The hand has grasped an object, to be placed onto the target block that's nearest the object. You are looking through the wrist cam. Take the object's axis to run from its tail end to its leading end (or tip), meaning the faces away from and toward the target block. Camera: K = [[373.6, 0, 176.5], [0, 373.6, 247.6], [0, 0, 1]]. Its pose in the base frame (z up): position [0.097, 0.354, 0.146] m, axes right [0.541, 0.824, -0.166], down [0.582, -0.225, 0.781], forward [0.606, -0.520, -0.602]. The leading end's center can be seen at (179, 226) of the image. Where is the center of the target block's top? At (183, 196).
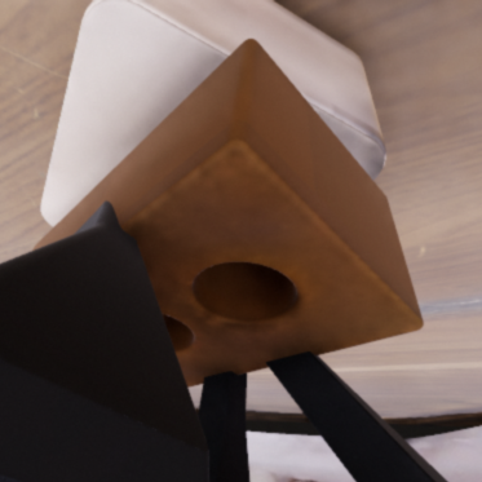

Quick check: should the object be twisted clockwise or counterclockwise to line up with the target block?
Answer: counterclockwise
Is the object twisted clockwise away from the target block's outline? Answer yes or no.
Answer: Yes
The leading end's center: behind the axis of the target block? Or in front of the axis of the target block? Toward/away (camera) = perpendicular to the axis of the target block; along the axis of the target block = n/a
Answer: In front
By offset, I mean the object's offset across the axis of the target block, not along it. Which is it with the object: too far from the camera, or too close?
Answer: Too close to the camera, 4.6 mm.
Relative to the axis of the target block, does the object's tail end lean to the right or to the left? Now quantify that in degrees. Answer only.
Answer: Left, 1°
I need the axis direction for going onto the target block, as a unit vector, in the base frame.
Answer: [0.00, 0.00, -1.00]
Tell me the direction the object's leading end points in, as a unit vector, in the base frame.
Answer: [0.06, -0.03, -1.00]
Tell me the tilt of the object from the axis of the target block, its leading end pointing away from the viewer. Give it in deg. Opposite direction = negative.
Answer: +4
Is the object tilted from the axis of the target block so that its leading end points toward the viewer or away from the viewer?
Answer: Away
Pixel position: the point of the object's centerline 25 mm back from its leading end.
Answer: (163, 291)
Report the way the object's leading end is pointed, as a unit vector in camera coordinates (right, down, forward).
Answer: [0.18, -0.74, 0.65]
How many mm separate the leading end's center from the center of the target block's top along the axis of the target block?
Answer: 17.3 mm
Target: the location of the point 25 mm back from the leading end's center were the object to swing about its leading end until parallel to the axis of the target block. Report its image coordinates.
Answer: (164, 295)
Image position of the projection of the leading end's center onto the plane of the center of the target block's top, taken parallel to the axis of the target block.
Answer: (188, 188)
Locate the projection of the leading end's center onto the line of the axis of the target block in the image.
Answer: (175, 234)
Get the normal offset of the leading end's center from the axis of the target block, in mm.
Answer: 4.7 mm
